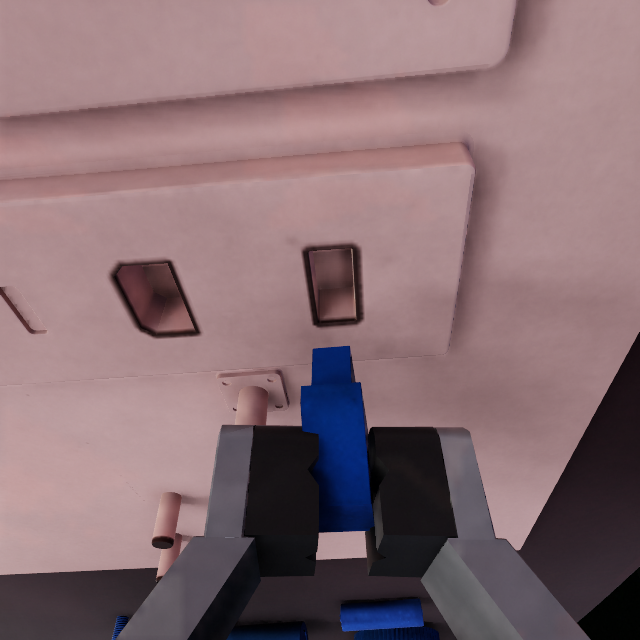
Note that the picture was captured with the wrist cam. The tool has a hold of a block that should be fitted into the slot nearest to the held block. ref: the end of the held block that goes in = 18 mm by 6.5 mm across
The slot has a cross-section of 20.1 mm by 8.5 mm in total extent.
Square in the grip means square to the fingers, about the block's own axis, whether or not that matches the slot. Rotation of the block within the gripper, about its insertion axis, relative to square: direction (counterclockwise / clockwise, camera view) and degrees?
counterclockwise, 11°

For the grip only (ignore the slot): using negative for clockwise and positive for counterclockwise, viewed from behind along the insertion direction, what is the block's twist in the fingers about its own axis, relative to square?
11°

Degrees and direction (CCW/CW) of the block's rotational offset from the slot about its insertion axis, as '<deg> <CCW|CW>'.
3 CCW

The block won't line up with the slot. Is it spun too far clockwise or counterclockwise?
It's spun 3° too far counterclockwise.

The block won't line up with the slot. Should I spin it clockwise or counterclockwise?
Spin it 3° clockwise.

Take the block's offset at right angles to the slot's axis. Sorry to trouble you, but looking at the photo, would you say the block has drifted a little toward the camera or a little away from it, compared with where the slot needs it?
away

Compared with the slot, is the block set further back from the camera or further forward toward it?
Further back
